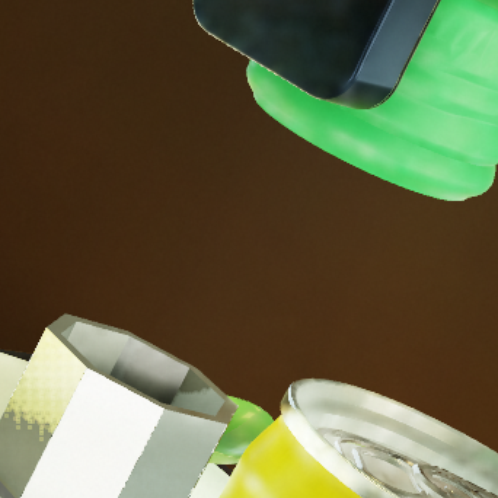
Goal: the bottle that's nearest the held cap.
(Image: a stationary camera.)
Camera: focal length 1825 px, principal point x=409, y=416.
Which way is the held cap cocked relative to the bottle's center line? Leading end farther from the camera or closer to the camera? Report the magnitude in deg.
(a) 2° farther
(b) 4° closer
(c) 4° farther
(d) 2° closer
c
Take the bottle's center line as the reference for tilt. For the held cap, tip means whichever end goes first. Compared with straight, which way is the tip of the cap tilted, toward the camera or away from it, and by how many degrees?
Away from the camera, 4°
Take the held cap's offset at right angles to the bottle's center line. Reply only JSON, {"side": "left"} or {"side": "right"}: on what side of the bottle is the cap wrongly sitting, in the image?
{"side": "right"}
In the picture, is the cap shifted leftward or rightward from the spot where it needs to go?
It's shifted rightward.
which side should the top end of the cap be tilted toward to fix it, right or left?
right
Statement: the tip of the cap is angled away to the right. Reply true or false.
true
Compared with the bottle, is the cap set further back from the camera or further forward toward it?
Further back
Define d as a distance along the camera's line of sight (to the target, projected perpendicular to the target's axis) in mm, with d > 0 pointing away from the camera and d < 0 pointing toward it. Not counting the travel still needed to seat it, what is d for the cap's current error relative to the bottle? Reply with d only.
6.4
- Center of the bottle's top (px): x=145, y=368
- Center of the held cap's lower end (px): x=361, y=145
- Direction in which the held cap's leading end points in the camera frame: [-0.44, 0.85, 0.29]
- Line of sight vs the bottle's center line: 75°
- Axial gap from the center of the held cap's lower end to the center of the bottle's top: 28.1 mm
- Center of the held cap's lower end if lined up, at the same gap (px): x=279, y=108
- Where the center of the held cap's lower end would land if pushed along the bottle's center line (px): x=228, y=393
